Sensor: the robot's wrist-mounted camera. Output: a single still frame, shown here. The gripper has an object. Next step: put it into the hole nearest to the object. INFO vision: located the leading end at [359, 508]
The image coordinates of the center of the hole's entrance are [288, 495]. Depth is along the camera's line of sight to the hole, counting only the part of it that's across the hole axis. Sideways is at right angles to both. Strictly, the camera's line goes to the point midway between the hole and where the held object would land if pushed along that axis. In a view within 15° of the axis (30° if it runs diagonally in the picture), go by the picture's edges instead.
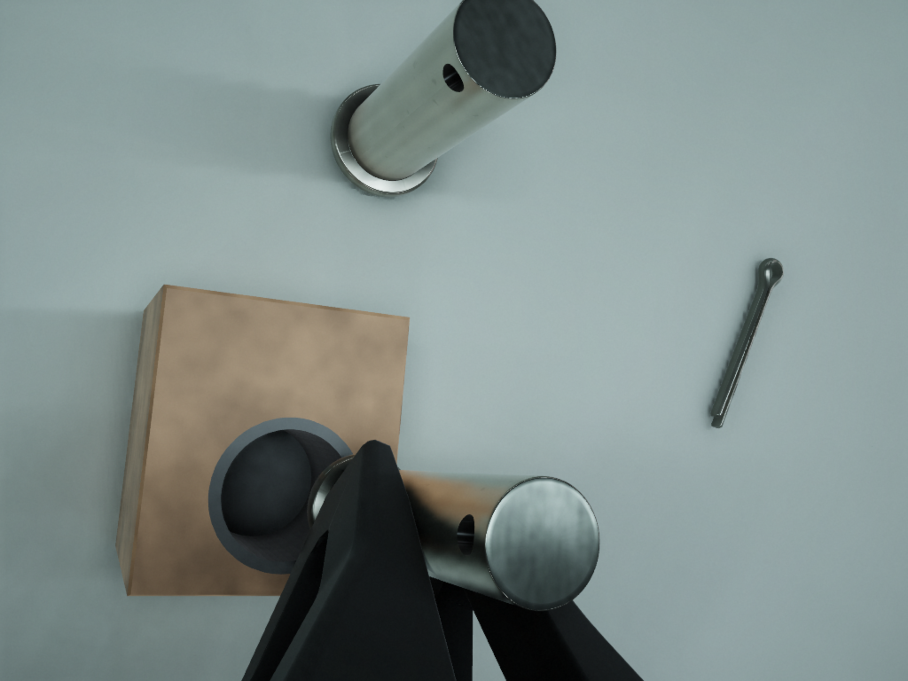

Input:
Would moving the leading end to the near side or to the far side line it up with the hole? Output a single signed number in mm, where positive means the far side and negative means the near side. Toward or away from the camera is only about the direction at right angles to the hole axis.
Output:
-11.8
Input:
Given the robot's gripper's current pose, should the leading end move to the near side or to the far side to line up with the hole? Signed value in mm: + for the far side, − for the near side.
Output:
-11.8
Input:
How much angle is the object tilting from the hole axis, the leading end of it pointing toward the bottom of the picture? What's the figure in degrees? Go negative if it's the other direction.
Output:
+3
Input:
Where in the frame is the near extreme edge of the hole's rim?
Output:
[228, 468]
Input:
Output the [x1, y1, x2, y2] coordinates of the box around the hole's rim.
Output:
[221, 429, 351, 561]
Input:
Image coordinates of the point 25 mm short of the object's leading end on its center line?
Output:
[412, 518]
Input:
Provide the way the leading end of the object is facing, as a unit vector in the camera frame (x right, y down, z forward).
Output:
[-0.40, 0.12, 0.91]
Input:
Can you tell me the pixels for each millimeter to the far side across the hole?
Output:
5.9
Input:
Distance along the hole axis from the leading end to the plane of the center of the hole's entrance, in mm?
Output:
Hard to tell when looking along the axis: roughly 0 to 15 mm. A side view would settle it.
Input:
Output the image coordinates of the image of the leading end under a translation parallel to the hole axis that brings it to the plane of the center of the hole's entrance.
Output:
[357, 507]
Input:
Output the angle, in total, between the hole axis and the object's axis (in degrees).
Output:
4
